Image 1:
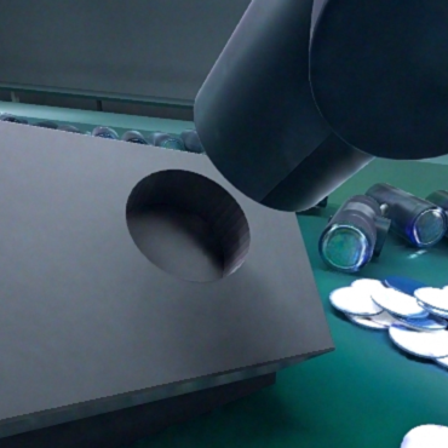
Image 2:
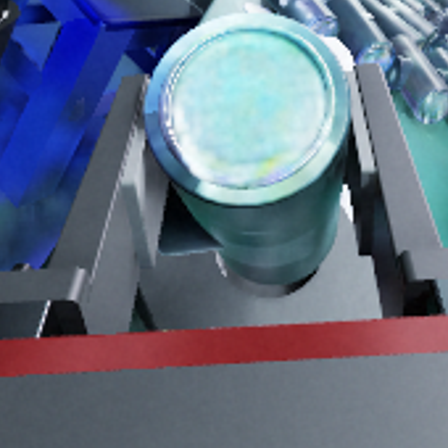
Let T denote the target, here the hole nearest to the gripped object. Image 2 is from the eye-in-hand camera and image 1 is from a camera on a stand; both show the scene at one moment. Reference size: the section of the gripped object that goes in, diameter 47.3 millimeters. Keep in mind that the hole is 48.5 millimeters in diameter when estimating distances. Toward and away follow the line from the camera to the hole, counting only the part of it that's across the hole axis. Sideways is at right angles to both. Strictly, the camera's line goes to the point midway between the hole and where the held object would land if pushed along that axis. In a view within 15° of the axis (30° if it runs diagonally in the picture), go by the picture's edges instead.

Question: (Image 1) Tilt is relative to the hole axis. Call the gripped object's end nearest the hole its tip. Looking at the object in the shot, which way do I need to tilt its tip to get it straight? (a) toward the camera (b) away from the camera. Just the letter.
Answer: b

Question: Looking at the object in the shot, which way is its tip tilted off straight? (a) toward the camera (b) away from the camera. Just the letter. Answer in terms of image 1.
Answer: a

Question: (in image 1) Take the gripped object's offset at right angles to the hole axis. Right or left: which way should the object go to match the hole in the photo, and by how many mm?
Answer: Left, 4 mm

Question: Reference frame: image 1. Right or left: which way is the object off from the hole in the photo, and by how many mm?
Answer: Right, 4 mm

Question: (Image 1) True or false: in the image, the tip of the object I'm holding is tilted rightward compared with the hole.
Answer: False

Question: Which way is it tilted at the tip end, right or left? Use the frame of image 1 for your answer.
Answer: left

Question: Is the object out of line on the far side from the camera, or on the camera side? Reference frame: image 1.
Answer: On the far side from the camera, 6 mm.

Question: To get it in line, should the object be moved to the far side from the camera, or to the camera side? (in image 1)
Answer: To the camera side, 6 mm.
